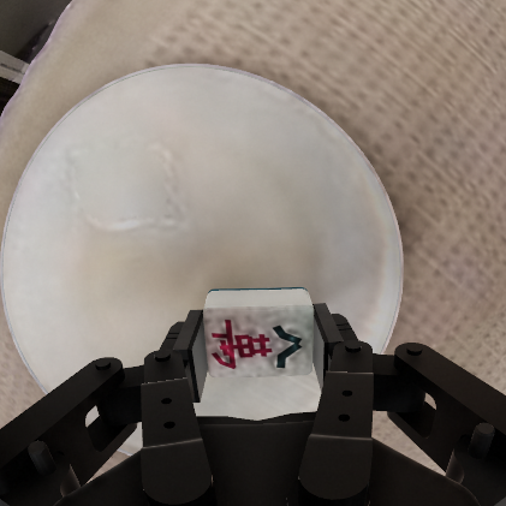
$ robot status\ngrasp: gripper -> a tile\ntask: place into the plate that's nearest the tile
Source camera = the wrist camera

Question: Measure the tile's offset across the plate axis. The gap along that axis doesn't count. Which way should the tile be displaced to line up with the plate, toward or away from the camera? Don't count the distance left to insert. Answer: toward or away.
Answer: toward
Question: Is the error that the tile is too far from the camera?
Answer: Yes
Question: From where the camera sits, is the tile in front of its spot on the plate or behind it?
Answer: behind
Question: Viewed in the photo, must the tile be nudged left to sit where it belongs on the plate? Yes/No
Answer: Yes
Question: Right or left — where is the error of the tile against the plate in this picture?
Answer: Right
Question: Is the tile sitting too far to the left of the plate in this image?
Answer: No
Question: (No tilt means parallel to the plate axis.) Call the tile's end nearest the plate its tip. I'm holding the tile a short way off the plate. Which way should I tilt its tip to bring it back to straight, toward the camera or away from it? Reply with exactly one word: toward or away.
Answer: away
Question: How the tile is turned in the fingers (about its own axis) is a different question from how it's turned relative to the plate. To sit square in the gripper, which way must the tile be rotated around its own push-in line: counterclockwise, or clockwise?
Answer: It must be rotated counterclockwise, by 2 degrees.
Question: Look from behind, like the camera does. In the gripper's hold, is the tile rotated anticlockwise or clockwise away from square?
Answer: It's rotated clockwise by 2 degrees.
